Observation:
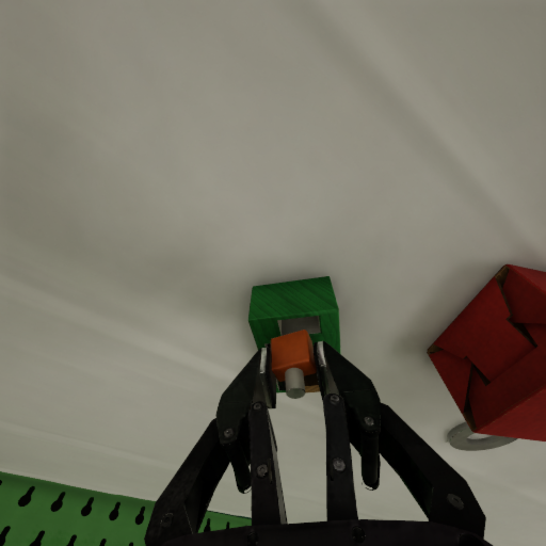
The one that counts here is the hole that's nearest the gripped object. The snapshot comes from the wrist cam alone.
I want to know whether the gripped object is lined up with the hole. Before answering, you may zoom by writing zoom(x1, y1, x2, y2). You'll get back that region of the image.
zoom(240, 290, 350, 400)
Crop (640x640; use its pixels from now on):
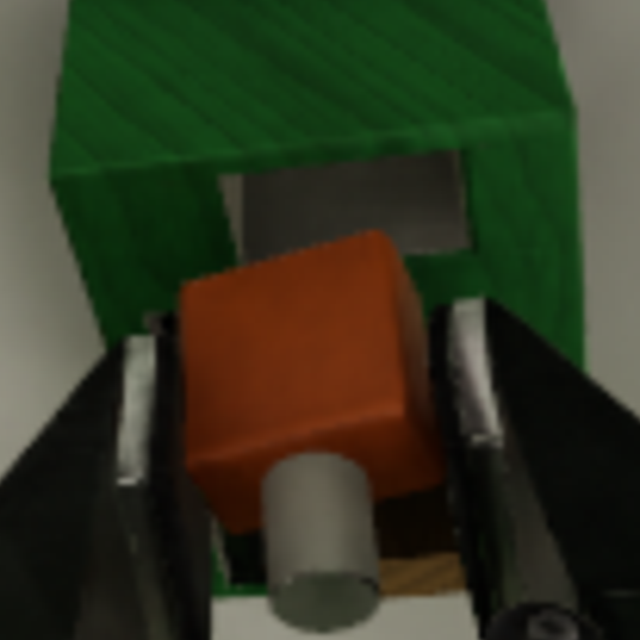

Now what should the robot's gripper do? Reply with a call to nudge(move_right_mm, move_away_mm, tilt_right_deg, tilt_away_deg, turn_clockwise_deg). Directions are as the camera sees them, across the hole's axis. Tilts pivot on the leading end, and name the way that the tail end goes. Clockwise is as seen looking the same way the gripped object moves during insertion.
nudge(5.9, -3.7, -1, 1, 12)

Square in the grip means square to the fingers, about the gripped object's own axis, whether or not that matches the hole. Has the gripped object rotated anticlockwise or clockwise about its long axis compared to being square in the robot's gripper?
Anticlockwise

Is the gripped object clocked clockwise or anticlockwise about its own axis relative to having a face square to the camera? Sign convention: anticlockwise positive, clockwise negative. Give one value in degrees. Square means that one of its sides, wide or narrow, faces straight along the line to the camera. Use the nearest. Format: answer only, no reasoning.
+16.6

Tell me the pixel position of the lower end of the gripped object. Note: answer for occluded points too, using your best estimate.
x=297, y=285

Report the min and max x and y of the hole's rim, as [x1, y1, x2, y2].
[215, 151, 474, 280]

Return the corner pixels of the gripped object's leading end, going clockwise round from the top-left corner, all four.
x=176, y=275, x=380, y=217, x=417, y=294, x=221, y=348

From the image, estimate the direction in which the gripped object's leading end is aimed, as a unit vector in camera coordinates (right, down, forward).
[-0.01, -0.56, 0.83]

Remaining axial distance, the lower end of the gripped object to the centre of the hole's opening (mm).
6 mm

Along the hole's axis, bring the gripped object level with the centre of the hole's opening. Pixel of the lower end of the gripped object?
x=295, y=244

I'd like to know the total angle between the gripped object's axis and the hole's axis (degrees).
1.9°
